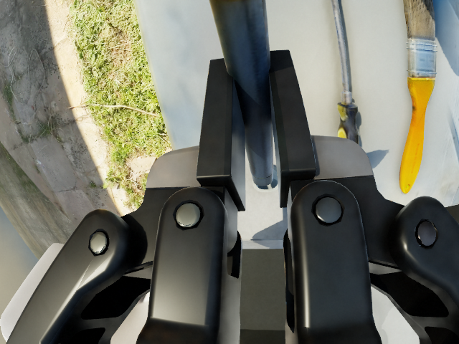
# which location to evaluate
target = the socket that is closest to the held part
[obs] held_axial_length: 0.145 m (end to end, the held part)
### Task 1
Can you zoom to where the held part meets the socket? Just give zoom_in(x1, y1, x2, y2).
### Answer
zoom_in(220, 120, 320, 220)
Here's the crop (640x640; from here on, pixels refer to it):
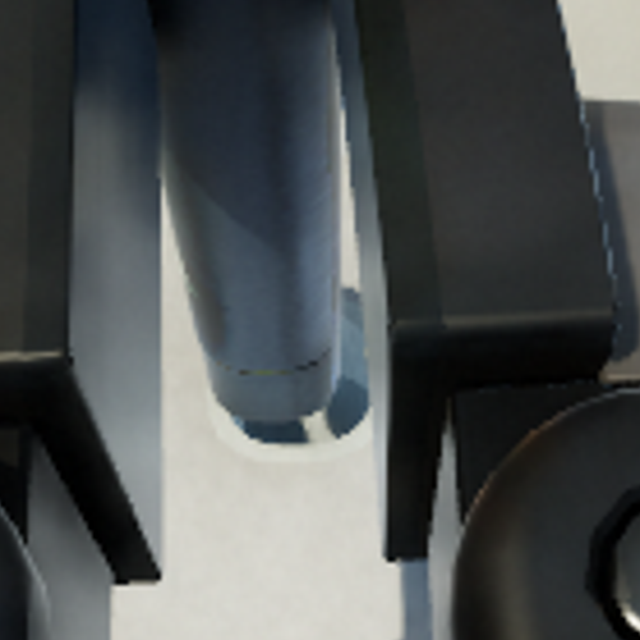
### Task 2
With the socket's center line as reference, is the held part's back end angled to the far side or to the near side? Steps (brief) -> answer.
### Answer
If it were straight, the held part would be seen about 26° from end-on
It's seen about 23° from end-on
Its back end leans 26 - 23 = 3° to the near side, so its leading end points to the far side
=> near side
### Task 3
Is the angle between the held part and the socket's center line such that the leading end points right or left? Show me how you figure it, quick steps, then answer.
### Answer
Leading end at (273, 366)
30 mm back along its center line: (254, 184)
If it were straight, that would be at (224, 167)
The difference has a component of 25.1 px right
At about 15.62 px/mm, that's 25.1 / 15.62 = 1.6 mm
Its back end leans asin(1.6 / 30) = 3° that way, so its leading end points left
=> left
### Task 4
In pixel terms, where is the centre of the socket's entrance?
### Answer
(298, 377)
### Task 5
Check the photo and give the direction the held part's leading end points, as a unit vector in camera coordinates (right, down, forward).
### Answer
[0.17, 0.41, 0.90]
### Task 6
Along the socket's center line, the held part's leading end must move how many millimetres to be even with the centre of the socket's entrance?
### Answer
3.3 mm
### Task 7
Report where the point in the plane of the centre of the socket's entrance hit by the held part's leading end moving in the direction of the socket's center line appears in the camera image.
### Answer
(277, 383)
